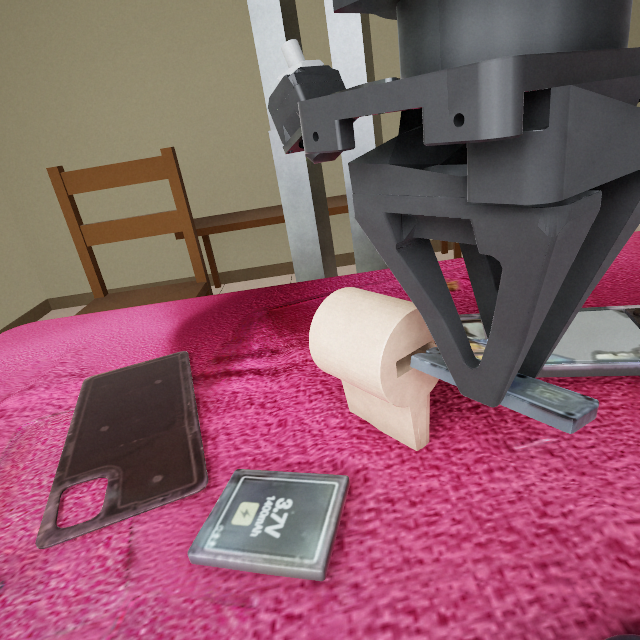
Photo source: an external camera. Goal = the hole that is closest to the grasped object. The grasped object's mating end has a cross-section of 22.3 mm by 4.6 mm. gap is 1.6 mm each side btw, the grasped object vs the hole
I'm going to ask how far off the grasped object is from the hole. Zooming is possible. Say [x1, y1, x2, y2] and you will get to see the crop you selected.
[330, 240, 640, 550]
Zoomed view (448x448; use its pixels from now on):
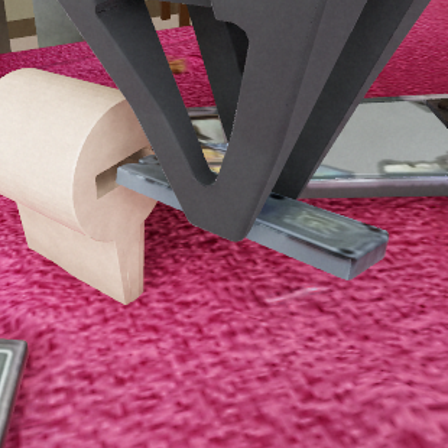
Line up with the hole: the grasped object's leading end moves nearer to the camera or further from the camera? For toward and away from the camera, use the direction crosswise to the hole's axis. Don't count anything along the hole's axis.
further
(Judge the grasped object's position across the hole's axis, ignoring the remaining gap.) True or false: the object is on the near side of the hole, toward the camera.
True
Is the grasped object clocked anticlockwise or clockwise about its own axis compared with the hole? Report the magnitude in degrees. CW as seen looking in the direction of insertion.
13° clockwise
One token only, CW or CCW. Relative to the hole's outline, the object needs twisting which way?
CCW
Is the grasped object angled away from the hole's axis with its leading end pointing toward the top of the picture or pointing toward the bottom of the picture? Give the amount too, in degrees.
1° up
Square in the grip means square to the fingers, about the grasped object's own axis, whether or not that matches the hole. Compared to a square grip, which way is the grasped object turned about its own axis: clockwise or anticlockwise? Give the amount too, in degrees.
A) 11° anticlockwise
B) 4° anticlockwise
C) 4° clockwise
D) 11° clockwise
D
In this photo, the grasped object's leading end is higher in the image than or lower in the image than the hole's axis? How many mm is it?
2 mm higher
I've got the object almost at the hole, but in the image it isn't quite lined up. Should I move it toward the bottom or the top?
bottom
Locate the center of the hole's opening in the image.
(125, 170)
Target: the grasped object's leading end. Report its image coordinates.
(135, 165)
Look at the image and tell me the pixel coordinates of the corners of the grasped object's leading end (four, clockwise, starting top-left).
(114, 164), (155, 152), (154, 166), (113, 179)
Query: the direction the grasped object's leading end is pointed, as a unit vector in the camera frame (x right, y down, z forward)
[-0.62, -0.24, 0.75]
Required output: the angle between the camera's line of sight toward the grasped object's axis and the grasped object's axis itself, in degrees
55
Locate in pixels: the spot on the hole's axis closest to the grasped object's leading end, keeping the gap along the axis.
(136, 174)
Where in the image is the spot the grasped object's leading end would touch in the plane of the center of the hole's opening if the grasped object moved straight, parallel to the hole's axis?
(124, 161)
